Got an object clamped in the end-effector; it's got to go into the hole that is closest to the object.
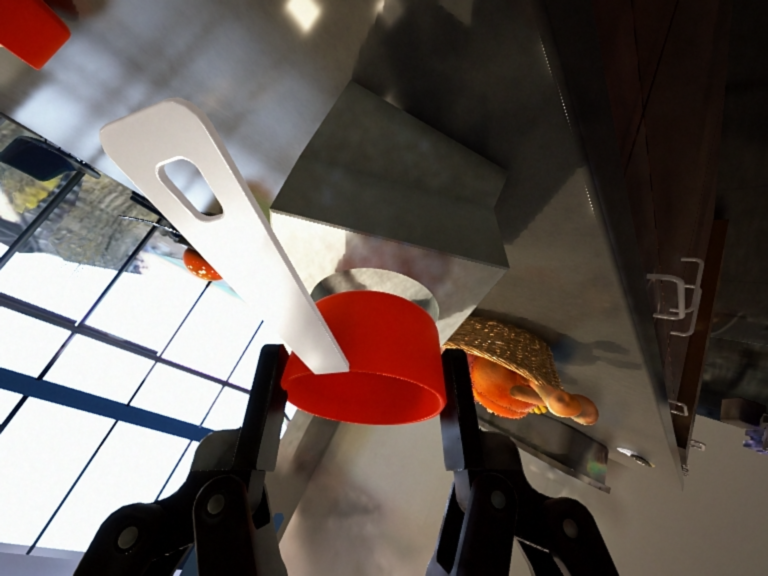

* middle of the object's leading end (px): [371, 326]
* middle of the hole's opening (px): [373, 312]
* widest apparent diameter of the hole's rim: 130 px
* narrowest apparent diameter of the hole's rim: 75 px
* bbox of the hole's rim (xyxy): [309, 268, 438, 344]
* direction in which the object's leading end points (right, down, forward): [0.07, -0.77, 0.63]
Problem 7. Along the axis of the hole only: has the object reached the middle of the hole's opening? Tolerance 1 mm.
no
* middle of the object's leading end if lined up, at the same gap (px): [371, 333]
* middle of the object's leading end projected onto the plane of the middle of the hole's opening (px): [373, 305]
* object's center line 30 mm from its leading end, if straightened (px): [362, 393]
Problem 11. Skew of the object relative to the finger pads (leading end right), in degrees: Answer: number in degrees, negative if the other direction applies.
4.8
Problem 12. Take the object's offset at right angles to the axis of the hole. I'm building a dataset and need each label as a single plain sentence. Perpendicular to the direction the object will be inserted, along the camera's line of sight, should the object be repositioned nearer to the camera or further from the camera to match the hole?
It should be repositioned further from the camera.
